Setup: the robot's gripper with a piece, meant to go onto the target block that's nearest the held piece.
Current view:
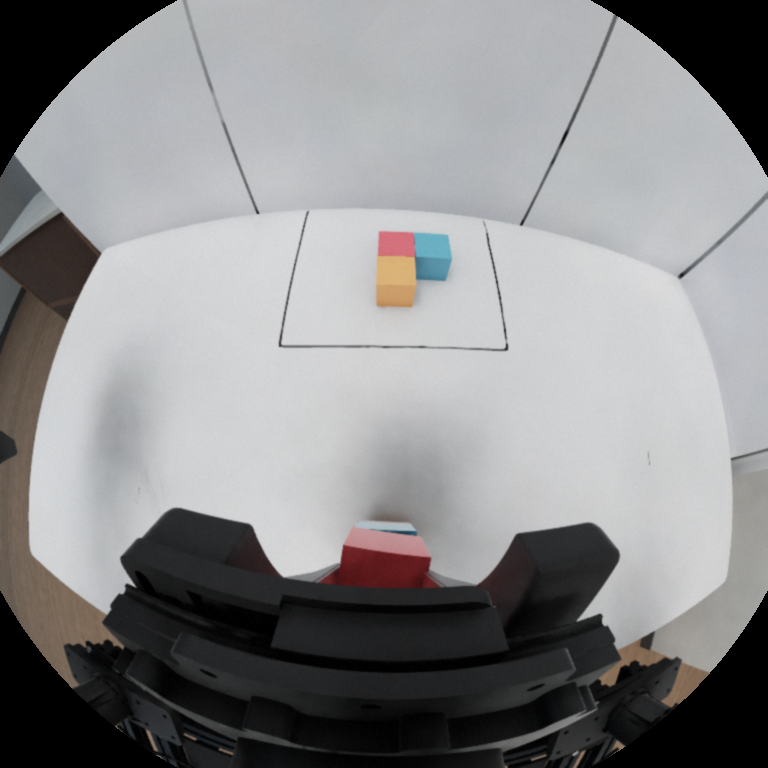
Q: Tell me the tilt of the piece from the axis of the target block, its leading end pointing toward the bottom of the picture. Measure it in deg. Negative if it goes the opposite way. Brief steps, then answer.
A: Leading end at [381, 563]
30 mm back along its center line: [380, 583]
If it were straight, that would be at [381, 578]
The difference has a component of 4.8 px toward the bottom of the picture
At about 1.84 px/mm, that's 4.8 / 1.84 = 2.6 mm
Its rear end leans asin(2.6 / 30) = 5° that way, so its leading end points toward the top of the picture
So: -5

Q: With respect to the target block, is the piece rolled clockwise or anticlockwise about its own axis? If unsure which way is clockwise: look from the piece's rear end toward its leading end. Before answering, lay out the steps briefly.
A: Across its leading end, its midline runs from [346, 557] to [415, 567]
Matched to the target block, that would run from [346, 560] to [415, 564]
So it's rolled about 6° clockwise
So: clockwise

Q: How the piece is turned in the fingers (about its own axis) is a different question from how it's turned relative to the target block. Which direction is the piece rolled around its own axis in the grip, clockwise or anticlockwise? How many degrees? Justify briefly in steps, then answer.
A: Across its leading end, its midline runs from [346, 557] to [415, 567]
Square in the fingers, that would run from [346, 561] to [415, 563]
So it's rolled about 7° clockwise
So: clockwise, 7 deg

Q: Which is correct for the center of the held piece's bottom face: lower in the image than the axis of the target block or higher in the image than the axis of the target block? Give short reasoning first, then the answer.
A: Leading end at [381, 563], target block at [384, 559]
Gap along the axis ≈ 18.5 mm
Pushed straight on, it lands at [380, 556]
Its miss has a component of 3.1 px toward the top of the picture
Scale that way ≈ 1.45 px/mm
Offset = 3.1 / 1.45 = 2.1 mm
So: higher

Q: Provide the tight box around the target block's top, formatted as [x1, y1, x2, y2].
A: [350, 527, 417, 588]

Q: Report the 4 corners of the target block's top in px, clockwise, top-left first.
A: [354, 527], [417, 530], [413, 588], [350, 585]

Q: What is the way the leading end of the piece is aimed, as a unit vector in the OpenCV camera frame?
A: [0.00, 0.25, 0.97]

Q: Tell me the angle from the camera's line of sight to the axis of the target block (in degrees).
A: 14 deg

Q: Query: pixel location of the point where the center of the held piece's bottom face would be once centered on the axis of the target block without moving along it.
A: [384, 566]
